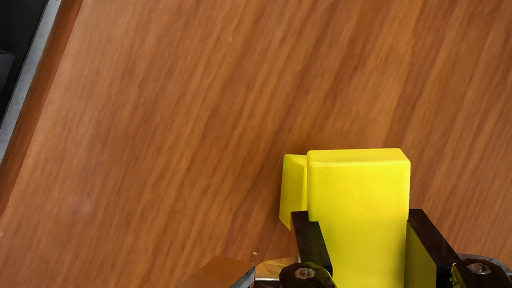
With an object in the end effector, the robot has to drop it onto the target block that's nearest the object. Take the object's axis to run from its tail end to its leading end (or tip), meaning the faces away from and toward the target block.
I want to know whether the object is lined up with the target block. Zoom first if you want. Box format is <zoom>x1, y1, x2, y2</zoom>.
<zoom>220, 28, 480, 288</zoom>
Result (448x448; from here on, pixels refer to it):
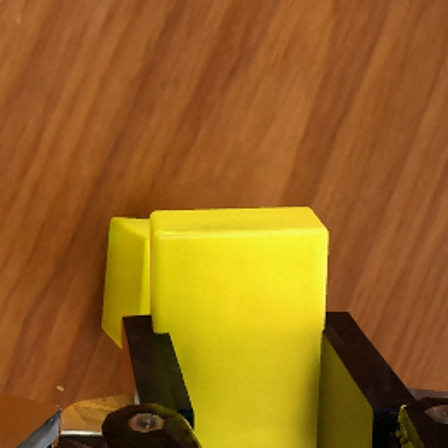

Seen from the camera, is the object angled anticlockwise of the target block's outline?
Yes

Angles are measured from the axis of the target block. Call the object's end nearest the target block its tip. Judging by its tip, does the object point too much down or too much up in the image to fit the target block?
up

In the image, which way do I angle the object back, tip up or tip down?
Tip down
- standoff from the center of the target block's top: 35.7 mm

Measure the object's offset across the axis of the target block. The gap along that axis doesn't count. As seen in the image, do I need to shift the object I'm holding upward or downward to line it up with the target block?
upward
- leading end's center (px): (227, 365)
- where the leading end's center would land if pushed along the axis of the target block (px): (166, 315)
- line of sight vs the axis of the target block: 25 degrees
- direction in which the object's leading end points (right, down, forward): [-0.01, -0.24, 0.97]
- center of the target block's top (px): (201, 305)
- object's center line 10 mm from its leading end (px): (237, 388)

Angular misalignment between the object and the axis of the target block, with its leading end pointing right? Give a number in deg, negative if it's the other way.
12

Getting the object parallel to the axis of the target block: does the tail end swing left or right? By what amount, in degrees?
right, 12 degrees
